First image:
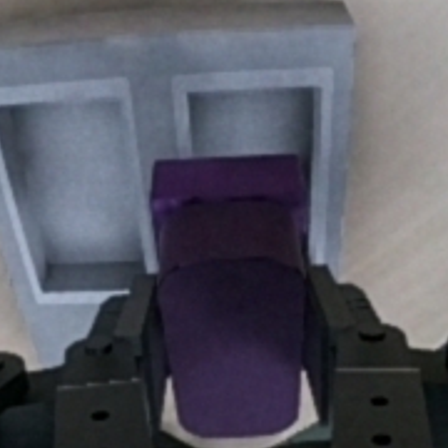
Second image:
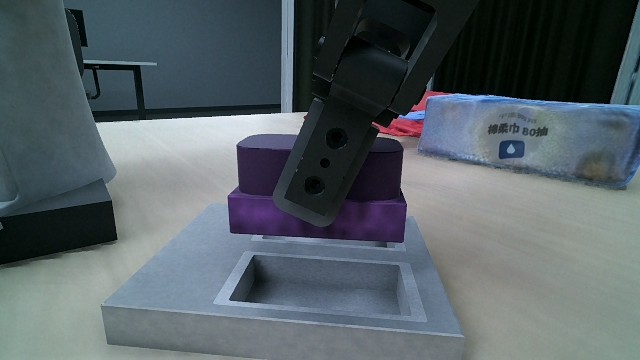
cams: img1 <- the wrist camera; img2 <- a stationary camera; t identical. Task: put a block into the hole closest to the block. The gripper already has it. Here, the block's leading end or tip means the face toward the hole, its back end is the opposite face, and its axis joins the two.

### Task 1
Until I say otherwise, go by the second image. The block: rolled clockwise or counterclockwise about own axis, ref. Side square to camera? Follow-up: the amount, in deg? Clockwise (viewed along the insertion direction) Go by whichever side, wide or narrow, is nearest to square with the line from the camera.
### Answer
5° clockwise
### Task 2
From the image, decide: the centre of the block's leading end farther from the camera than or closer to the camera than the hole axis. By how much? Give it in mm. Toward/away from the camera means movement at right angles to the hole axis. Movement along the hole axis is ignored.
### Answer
8 mm farther
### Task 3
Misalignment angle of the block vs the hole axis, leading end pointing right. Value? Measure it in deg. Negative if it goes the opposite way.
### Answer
1
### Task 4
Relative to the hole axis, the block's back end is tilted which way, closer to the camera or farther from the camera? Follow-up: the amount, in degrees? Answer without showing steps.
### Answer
0°
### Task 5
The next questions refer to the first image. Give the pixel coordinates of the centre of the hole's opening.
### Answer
(255, 196)
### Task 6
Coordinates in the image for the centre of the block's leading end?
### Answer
(230, 261)
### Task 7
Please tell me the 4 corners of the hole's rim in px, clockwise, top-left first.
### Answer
(183, 92), (322, 85), (314, 281), (200, 287)
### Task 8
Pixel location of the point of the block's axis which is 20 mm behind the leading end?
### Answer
(233, 322)
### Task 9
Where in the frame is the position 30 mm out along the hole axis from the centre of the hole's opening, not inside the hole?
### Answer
(263, 272)
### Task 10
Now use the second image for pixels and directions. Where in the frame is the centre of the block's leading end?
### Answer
(319, 220)
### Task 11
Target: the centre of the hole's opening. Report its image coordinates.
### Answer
(322, 281)
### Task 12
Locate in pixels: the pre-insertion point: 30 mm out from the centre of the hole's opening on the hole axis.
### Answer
(325, 211)
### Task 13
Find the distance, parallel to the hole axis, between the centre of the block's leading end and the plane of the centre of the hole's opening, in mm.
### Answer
22 mm
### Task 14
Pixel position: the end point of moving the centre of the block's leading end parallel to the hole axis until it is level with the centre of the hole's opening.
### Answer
(317, 270)
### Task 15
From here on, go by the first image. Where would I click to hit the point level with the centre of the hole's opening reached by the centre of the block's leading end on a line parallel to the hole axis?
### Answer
(227, 206)
